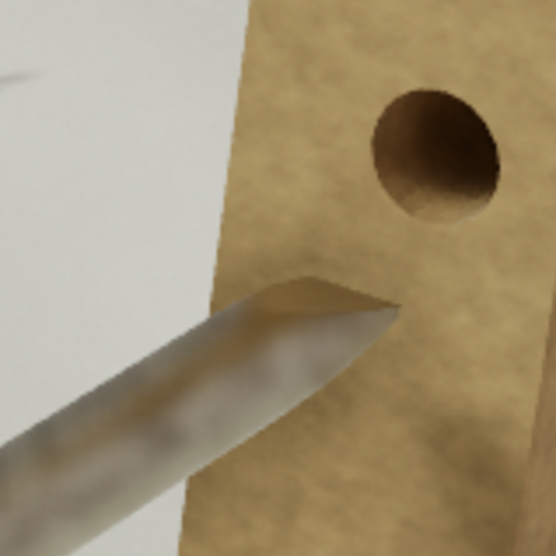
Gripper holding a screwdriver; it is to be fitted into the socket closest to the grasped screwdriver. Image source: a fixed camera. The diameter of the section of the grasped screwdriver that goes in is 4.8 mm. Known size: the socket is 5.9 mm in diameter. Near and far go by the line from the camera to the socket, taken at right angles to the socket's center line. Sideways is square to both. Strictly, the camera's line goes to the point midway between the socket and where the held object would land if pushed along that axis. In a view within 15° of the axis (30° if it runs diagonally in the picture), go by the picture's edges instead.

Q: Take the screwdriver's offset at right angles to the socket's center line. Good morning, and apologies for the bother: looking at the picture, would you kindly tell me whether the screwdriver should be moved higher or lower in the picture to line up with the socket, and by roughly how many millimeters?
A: Higher, by 3.0 mm

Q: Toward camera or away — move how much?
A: 3.5 mm toward the camera.
